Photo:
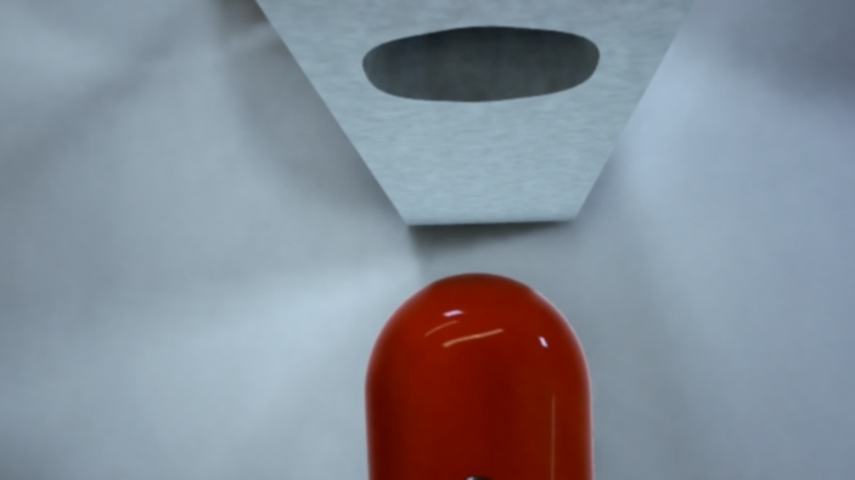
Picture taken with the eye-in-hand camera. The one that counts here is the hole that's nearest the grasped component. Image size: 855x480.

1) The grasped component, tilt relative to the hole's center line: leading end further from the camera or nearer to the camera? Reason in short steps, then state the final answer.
Leading end at (472, 273)
10 mm back along its center line: (477, 397)
If it were straight, that would be at (475, 399)
The difference has a component of 0.9 px further from the camera
At about 0.69 px/mm, that's 0.9 / 0.69 = 1.3 mm
Its tail end leans asin(1.3 / 10) = 7° that way, so its leading end points nearer to the camera
Answer: nearer

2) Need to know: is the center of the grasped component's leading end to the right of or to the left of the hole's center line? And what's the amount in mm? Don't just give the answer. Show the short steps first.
Leading end at (472, 273), hole at (480, 69)
Gap along the axis ≈ 17.4 mm
Pushed straight in, it lands at (467, 71)
Its miss has a component of 12.7 px to the left
Scale that way ≈ 11.68 px/mm
Offset = 12.7 / 11.68 = 1.1 mm
Answer: 1.1 mm left

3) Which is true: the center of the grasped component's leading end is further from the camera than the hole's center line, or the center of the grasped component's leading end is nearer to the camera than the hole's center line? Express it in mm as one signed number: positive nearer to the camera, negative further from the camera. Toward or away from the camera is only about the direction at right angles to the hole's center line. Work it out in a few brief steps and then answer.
Leading end at (472, 273), hole at (480, 69)
Gap along the axis ≈ 17.4 mm
Pushed straight in, it lands at (467, 71)
Its miss has a component of 1.6 px further from the camera
Scale that way ≈ 4.62 px/mm
Offset = 1.6 / 4.62 = 0.3 mm
Answer: -0.3
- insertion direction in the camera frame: [-0.02, -0.98, 0.20]
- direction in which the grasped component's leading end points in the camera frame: [-0.04, -1.00, 0.07]
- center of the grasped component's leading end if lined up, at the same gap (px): (486, 272)
